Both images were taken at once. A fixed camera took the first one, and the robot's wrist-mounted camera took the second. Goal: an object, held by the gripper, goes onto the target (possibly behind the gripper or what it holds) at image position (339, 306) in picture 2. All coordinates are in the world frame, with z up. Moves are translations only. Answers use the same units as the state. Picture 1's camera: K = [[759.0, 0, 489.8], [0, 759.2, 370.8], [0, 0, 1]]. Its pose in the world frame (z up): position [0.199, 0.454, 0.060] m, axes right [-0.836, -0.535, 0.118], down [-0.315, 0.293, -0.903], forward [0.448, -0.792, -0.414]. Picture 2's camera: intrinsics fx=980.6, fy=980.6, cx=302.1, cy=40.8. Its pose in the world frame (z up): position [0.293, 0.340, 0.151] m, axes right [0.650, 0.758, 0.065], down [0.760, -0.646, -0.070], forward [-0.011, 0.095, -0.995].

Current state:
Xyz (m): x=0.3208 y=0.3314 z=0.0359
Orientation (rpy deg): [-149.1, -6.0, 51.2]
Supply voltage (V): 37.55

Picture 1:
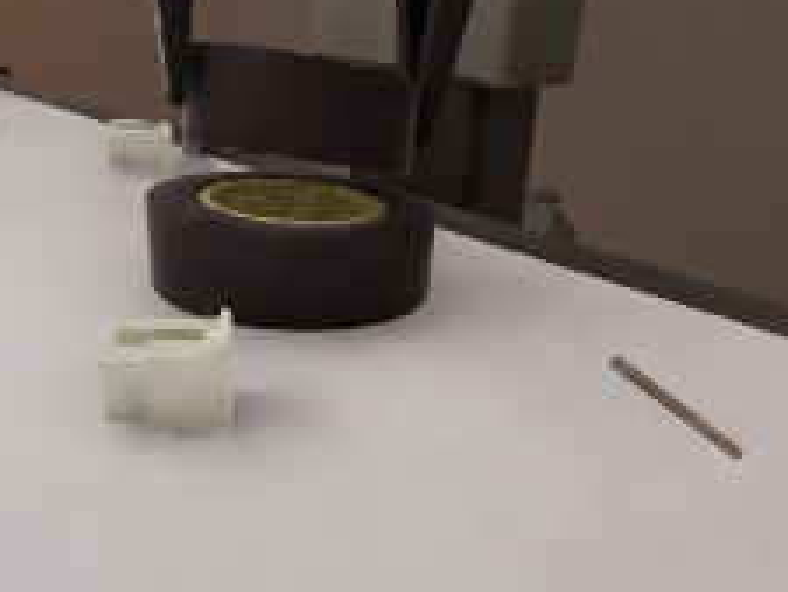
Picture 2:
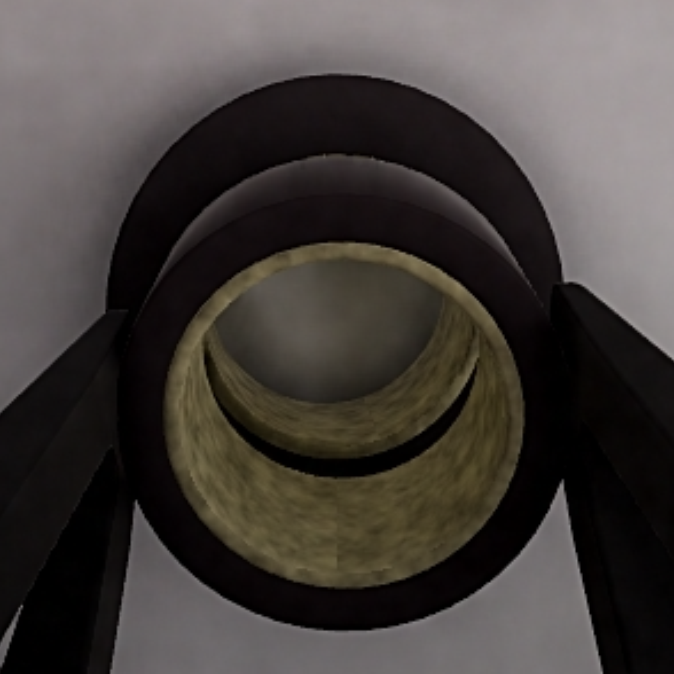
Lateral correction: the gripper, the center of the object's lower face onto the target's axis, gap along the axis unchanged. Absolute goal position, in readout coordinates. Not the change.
x=0.3188 y=0.3340 z=0.0359
